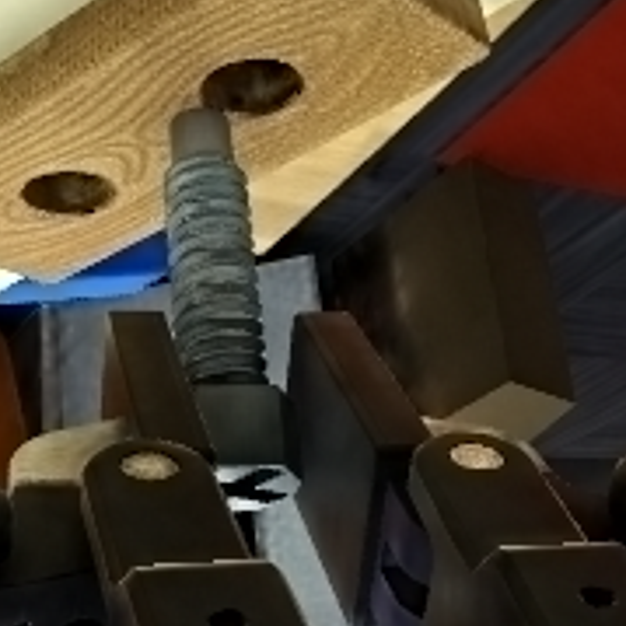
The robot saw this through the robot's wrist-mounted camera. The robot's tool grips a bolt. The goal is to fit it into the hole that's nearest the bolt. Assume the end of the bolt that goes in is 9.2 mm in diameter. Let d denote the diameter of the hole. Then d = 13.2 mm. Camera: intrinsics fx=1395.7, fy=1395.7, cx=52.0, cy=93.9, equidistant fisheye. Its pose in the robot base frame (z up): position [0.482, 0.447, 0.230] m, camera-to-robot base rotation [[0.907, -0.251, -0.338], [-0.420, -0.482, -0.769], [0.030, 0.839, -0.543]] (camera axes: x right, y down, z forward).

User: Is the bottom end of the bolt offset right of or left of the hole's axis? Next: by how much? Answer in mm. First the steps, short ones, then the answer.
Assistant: Leading end at [199, 122], hole at [251, 88]
Gap along the axis ≈ 0.4 mm
Pushed straight in, it lands at [198, 120]
Its miss has a component of 55.6 px left
Scale that way ≈ 7.47 px/mm
Offset = 55.6 / 7.47 = 7.4 mm
Answer: left, 7.4 mm
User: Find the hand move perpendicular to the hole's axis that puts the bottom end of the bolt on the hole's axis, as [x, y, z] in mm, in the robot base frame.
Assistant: [8.9, 4.2, 0.0]
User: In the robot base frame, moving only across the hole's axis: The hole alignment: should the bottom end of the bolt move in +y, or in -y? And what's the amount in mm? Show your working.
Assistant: Move right ≈ 7.4 mm, along [0.96, -0.27, 0.00]
Move away from the camera ≈ -6.4 mm, along [-0.27, -0.96, 0.00]
y: 7.4 × -0.27 + -6.4 × -0.96 = 4.1 mm
Answer: +y, 4.1 mm
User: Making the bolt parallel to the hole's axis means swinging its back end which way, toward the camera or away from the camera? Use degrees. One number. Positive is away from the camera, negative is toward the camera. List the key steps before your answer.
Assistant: If it were straight, the bolt would be seen about 59° from end-on
It's seen about 56° from end-on
Its back end leans 59 - 56 = 3° toward the camera, so its leading end points away from the camera
Answer: 3
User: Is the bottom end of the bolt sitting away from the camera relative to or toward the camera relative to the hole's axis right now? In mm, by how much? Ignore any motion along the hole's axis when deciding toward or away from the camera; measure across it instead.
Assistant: away, 6.4 mm
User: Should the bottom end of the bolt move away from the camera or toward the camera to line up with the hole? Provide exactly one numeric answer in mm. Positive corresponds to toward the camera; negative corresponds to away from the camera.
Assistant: 6.4
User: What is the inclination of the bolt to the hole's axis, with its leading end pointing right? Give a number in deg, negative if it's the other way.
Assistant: 0
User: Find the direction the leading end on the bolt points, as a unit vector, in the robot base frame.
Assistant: [-0.01, -0.05, -1.00]
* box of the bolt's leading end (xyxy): [168, 104, 229, 140]
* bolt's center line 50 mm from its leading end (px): [230, 472]
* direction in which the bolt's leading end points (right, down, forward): [-0.02, -0.81, 0.58]
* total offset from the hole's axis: 9.8 mm
